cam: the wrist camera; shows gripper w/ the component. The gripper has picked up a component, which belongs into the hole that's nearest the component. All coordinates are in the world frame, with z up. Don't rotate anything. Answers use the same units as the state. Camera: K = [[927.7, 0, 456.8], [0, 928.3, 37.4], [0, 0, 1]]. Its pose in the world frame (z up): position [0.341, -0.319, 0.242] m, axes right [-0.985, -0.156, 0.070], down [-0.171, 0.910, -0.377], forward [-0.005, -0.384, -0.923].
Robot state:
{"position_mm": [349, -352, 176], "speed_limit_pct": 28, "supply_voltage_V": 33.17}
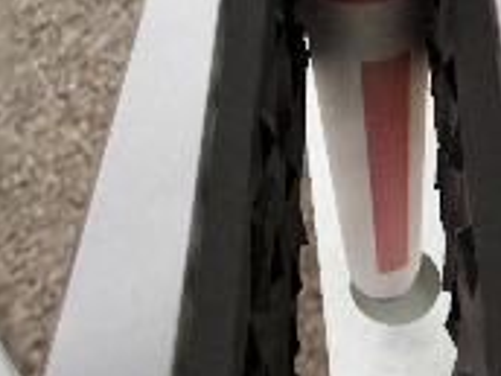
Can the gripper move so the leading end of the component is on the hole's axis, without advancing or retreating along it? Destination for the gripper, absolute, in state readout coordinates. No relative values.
[347, -353, 176]
